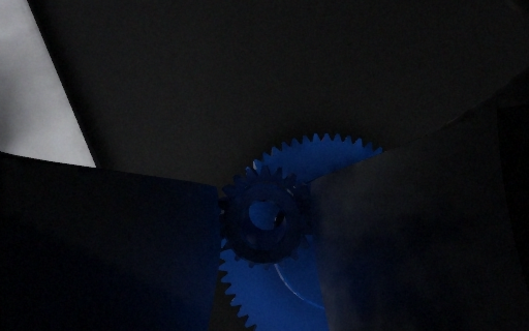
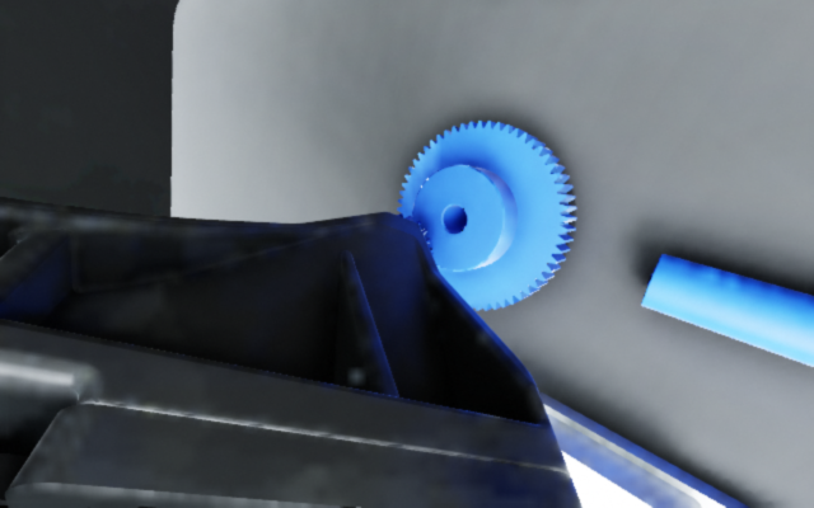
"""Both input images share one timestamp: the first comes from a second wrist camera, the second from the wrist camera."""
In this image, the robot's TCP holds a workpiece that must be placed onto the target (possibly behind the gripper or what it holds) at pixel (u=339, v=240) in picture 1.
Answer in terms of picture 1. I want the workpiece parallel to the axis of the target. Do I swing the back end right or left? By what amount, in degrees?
Right, 4 degrees
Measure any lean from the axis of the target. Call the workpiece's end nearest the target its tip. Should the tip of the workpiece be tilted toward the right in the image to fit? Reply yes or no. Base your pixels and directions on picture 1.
no
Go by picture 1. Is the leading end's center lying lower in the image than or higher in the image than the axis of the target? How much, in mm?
Higher, 6.4 mm
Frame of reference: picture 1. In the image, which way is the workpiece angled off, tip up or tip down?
Tip up
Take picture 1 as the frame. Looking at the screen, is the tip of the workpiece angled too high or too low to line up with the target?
Too high
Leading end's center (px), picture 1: (267, 212)
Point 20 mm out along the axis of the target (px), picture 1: (361, 233)
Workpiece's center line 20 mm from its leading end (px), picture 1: (263, 224)
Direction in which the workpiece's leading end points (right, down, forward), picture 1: [0.04, 0.00, 1.00]
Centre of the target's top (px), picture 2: (454, 219)
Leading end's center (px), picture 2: (403, 246)
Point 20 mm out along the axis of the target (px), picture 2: (416, 220)
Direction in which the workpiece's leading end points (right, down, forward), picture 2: [0.47, -0.32, 0.82]
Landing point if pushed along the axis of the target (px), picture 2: (410, 245)
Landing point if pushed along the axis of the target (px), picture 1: (266, 214)
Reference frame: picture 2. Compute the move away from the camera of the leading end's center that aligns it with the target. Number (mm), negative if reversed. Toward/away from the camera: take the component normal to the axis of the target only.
-17.9
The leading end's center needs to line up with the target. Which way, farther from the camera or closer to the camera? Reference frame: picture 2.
Closer
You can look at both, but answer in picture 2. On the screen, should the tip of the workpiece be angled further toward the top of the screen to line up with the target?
No
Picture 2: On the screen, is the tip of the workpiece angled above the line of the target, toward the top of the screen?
Yes
